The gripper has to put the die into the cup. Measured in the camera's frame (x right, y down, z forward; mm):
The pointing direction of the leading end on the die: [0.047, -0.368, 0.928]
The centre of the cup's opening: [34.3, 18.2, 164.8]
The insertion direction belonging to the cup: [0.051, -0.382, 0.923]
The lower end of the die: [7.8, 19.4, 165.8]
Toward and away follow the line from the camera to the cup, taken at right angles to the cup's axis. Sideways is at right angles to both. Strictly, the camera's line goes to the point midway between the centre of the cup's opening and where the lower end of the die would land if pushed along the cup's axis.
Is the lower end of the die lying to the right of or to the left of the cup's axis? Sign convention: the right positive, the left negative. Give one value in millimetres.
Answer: -26.4

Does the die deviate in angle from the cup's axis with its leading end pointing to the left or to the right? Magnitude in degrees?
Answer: 0.4° left

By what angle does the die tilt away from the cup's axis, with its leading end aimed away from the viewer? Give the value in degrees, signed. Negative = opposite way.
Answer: 0.8
